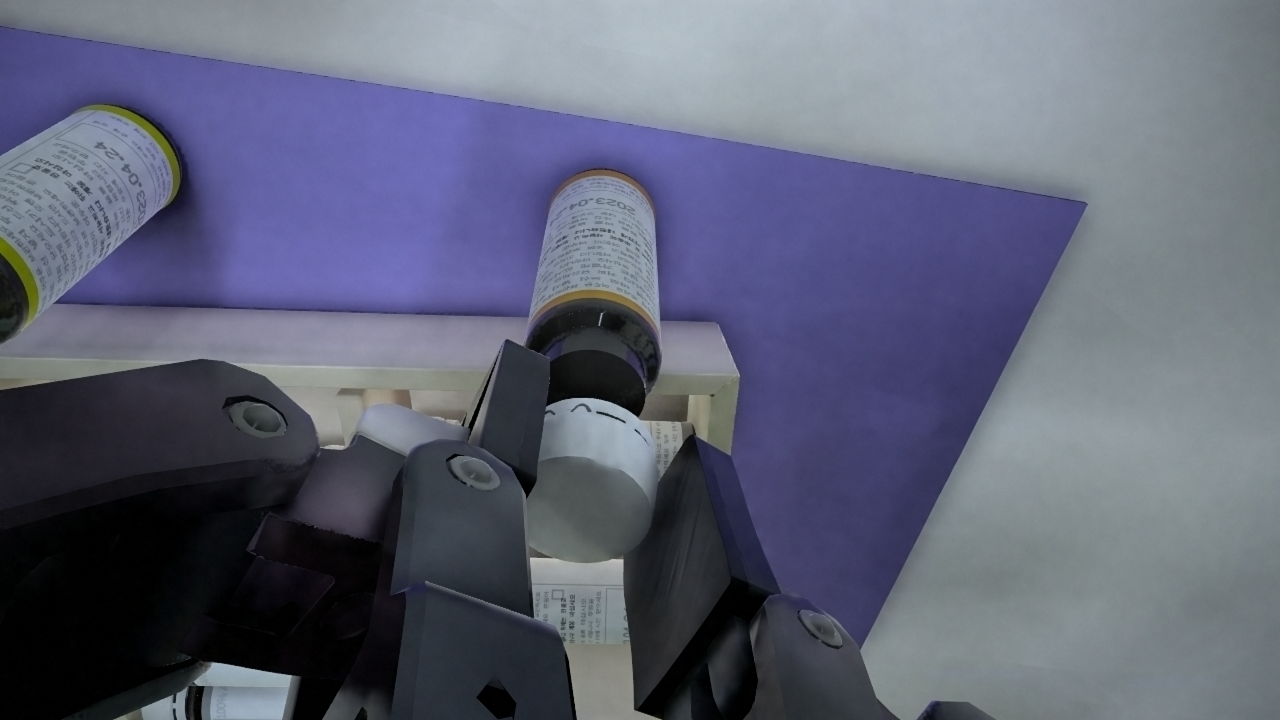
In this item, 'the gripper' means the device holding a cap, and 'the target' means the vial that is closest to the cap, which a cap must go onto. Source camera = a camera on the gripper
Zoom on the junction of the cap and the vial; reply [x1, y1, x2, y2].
[440, 300, 730, 590]
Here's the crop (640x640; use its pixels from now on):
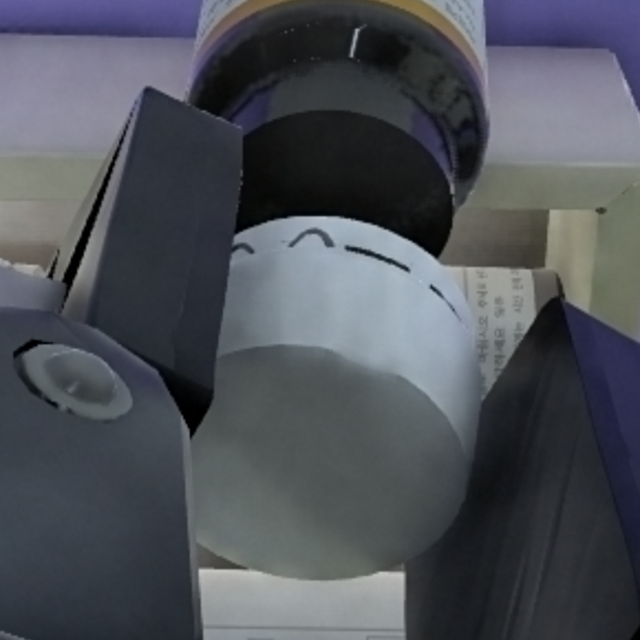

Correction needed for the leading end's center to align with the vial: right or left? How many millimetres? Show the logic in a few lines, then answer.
Leading end at [328, 332], vial at [330, 212]
Gap along the axis ≈ 10.9 mm
Pushed straight on, it lands at [333, 237]
Its miss has a component of 4.9 px right
Scale that way ≈ 13.47 px/mm
Offset = 4.9 / 13.47 = 0.4 mm
Answer: left, 0.4 mm

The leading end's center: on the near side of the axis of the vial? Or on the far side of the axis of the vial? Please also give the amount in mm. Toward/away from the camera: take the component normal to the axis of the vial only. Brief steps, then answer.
Leading end at [328, 332], vial at [330, 212]
Gap along the axis ≈ 10.9 mm
Pushed straight on, it lands at [333, 237]
Its miss has a component of 24.7 px to the far side
Scale that way ≈ 10.75 px/mm
Offset = 24.7 / 10.75 = 2.3 mm
Answer: far side, 2.3 mm

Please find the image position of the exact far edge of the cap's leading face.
[321, 439]

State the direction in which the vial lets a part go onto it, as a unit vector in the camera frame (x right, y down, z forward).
[-0.01, -0.56, 0.83]

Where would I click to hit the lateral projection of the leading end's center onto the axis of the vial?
[324, 306]

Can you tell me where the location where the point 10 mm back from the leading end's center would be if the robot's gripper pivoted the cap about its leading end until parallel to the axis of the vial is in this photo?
[321, 432]

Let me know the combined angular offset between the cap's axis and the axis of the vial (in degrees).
4°

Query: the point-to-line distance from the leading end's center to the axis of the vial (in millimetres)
2.3 mm
